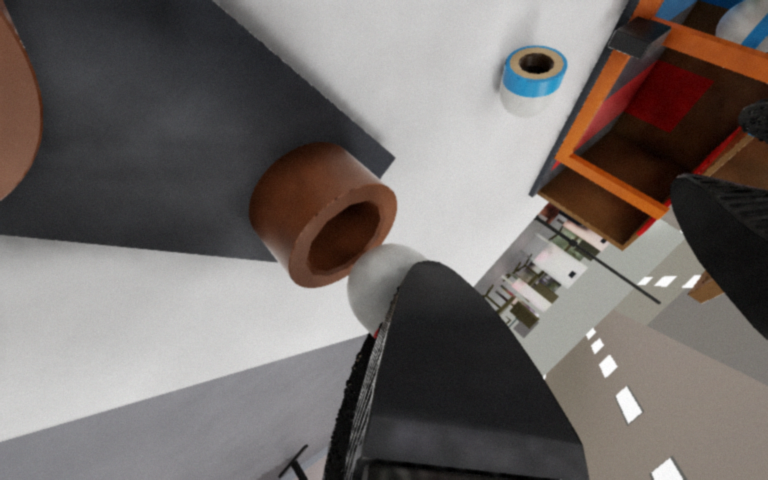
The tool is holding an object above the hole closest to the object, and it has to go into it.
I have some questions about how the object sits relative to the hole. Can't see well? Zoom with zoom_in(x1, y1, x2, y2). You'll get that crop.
zoom_in(270, 160, 420, 310)
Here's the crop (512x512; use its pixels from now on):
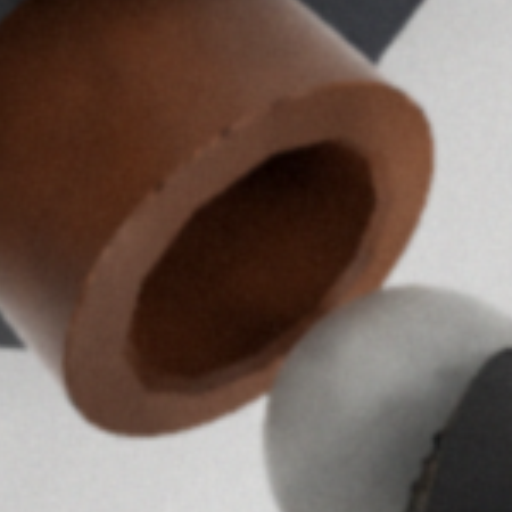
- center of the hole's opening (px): [268, 273]
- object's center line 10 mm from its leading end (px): [390, 411]
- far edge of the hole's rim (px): [316, 325]
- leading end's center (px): [312, 333]
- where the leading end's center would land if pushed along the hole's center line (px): [261, 279]
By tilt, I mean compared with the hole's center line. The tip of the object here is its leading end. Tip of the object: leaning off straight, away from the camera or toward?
Toward
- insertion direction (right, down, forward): [-0.65, -0.63, 0.43]
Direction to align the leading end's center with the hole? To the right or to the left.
right
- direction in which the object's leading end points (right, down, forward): [-0.70, -0.67, 0.27]
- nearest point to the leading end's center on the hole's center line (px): [319, 327]
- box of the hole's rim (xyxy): [131, 143, 387, 390]
